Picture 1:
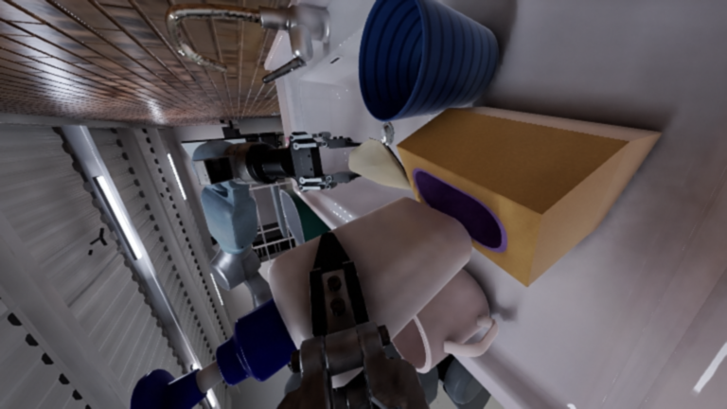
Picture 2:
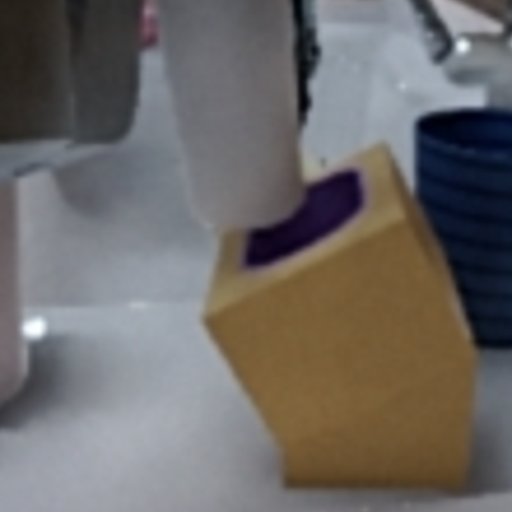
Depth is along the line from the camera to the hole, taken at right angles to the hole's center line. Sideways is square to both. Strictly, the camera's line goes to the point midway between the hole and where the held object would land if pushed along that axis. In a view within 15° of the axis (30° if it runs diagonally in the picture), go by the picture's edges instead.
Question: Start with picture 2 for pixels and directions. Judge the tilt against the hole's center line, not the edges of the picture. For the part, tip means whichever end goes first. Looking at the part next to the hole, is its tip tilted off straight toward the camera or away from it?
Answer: Its tip is tilted off away from the camera.
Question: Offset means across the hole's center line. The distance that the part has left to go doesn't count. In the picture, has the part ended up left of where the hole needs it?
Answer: Yes
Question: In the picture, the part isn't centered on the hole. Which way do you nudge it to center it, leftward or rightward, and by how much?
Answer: Rightward, 12.8 mm
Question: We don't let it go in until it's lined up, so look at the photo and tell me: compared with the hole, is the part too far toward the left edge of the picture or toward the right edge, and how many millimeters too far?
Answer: Toward the left edge, 12.8 mm
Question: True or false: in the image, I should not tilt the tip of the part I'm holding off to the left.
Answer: True
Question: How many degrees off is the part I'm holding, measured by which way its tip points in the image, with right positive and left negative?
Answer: -19°
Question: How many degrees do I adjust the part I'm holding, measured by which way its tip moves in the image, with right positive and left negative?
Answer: 19°
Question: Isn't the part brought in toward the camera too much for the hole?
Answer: No
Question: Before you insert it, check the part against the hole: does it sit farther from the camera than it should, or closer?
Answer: Farther
